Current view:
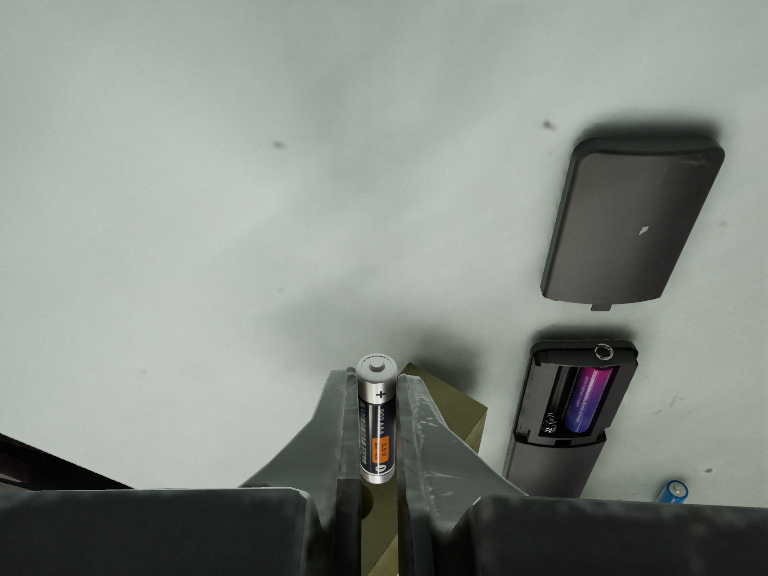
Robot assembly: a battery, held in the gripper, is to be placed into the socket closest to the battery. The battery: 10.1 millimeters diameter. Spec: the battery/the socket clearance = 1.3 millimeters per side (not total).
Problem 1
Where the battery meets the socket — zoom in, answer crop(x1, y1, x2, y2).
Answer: crop(290, 366, 500, 576)
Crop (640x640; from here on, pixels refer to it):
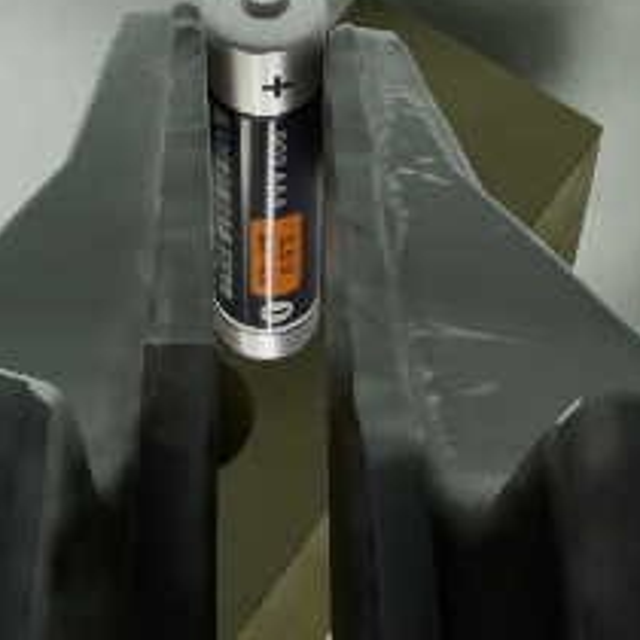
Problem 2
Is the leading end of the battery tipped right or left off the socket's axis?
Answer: Left
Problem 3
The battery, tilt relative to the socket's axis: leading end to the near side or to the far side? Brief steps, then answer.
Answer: If it were straight, the battery would be seen about 27° from end-on
It's seen about 35° from end-on
Its tail end leans 35 - 27 = 8° to the far side, so its leading end points to the near side
=> Near side
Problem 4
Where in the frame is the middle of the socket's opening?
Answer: (194, 413)
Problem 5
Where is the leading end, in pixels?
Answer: (266, 316)
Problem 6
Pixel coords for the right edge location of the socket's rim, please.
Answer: (255, 407)
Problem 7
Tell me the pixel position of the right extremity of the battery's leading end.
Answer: (318, 312)
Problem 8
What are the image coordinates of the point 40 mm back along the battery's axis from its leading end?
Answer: (264, 24)
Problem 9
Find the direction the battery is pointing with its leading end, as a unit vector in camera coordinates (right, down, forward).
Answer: [0.00, 0.79, 0.61]
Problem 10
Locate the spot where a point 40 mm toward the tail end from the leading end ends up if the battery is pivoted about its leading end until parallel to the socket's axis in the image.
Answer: (256, 78)
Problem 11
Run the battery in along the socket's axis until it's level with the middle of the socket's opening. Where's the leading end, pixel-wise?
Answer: (270, 410)
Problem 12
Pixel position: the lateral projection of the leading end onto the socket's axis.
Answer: (184, 319)
